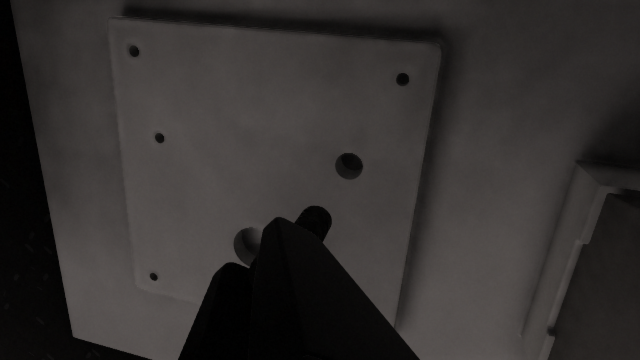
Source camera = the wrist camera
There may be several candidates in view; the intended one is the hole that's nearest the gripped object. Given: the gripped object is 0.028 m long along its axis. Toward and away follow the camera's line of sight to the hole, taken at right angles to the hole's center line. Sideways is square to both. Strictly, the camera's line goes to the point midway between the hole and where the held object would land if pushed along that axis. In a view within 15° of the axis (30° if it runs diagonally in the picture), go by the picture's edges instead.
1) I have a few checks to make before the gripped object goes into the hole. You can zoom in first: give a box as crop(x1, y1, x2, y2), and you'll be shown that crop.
crop(250, 130, 390, 270)
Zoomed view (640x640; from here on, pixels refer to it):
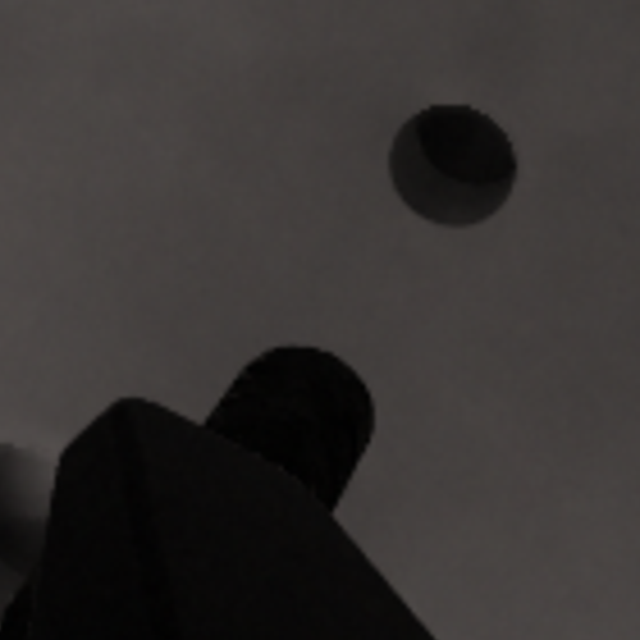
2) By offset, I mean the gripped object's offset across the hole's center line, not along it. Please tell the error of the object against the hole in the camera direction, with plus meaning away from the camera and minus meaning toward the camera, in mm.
+4.4 mm
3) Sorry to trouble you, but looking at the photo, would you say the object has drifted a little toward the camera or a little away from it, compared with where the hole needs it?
away
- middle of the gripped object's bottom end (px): (304, 408)
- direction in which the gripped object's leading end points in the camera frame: [0.25, -0.33, 0.91]
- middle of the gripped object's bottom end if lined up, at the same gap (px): (339, 347)
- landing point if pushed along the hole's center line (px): (423, 215)
